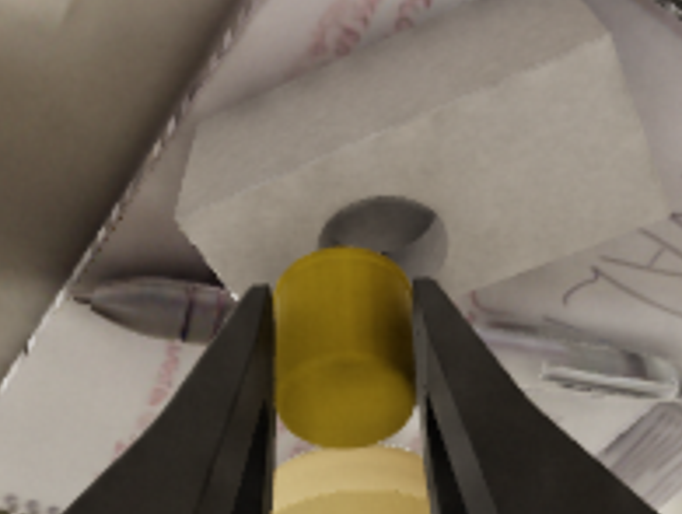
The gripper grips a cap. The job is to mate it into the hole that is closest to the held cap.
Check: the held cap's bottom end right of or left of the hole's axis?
left

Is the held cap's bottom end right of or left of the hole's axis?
left

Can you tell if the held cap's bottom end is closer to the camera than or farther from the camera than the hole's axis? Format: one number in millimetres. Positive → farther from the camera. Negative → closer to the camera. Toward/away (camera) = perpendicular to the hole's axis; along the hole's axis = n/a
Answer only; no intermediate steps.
-2.7

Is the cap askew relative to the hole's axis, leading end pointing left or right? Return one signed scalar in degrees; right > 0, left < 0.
1

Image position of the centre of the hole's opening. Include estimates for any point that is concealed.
[383, 248]

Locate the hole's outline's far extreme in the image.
[386, 296]

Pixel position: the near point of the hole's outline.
[379, 195]

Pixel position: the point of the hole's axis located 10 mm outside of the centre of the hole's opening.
[388, 291]

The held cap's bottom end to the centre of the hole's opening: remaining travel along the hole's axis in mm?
13.3 mm

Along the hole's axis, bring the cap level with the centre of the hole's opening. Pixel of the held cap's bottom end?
[340, 240]

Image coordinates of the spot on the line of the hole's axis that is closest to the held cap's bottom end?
[390, 307]

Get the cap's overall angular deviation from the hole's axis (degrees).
1
